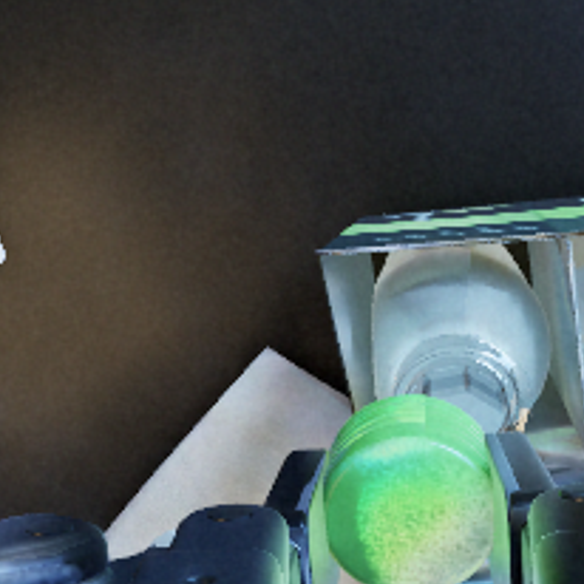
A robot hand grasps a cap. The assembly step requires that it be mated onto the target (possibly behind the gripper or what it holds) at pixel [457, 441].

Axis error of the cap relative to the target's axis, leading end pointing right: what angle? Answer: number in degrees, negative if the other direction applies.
-1
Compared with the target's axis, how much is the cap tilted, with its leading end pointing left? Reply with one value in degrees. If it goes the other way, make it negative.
1
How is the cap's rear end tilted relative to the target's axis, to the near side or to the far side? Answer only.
far side
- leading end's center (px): (411, 472)
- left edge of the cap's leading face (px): (327, 470)
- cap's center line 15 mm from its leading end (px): (409, 513)
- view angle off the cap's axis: 23°
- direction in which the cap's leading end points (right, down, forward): [0.02, -0.04, 1.00]
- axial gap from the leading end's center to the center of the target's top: 15.9 mm
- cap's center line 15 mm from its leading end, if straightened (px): (408, 508)
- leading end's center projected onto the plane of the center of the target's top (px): (414, 440)
